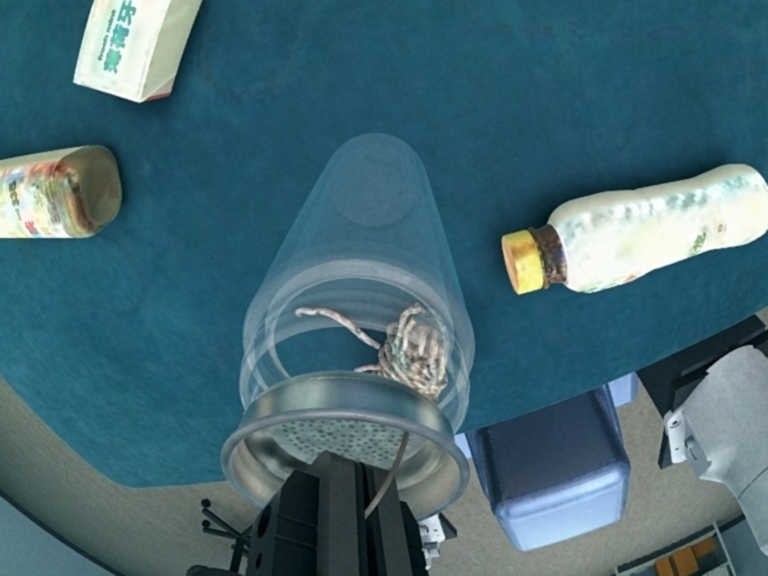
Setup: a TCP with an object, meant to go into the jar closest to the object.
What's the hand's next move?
Move the object 3.0 mm away from the viewer. Then guide it straight in.
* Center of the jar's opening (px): (351, 412)
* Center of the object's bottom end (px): (347, 430)
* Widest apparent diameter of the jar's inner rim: 213 px
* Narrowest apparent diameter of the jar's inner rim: 138 px
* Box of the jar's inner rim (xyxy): [247, 328, 459, 468]
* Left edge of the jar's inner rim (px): (247, 398)
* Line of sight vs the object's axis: 54°
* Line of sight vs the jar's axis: 50°
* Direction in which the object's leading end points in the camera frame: [-0.01, -0.56, 0.83]
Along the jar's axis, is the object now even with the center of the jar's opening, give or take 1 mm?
No
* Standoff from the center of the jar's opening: 8.2 mm
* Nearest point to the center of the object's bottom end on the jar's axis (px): (349, 438)
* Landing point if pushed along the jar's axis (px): (349, 404)
